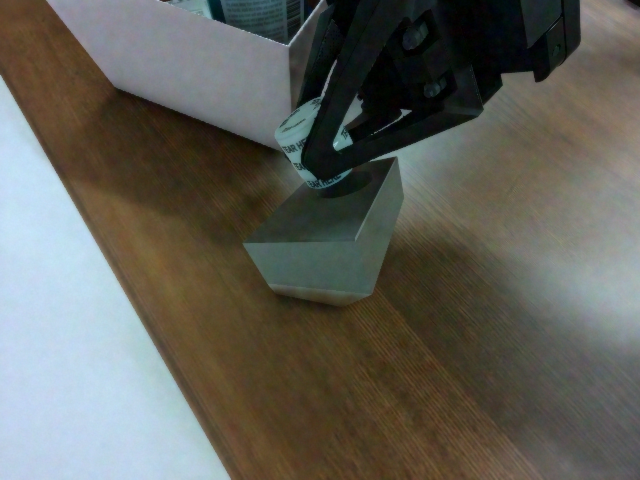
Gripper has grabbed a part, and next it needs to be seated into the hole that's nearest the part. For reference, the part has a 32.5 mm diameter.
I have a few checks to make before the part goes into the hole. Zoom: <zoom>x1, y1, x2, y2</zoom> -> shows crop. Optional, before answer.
<zoom>230, 60, 400, 230</zoom>
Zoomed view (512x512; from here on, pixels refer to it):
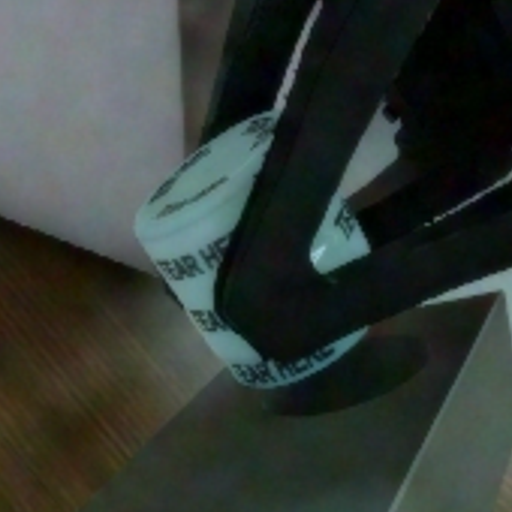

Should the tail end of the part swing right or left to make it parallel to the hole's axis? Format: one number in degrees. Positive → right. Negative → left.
+12

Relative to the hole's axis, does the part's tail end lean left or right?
Left

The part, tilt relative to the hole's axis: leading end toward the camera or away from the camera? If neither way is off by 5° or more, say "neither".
Away

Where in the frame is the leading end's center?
[307, 330]

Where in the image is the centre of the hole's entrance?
[343, 373]

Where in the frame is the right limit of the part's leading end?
[385, 284]

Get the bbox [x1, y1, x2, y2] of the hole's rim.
[260, 334, 431, 416]

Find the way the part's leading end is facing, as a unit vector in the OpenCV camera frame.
[0.51, 0.60, 0.61]

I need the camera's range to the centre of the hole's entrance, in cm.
14.3 cm

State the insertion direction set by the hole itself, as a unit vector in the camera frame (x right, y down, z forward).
[0.33, 0.80, 0.51]

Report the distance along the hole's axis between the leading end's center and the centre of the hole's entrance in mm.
10.6 mm

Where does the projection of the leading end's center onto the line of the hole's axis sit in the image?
[328, 320]

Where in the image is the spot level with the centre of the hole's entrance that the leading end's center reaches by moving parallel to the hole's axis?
[324, 383]

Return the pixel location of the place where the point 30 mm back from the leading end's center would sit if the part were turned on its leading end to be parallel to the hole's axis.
[252, 156]
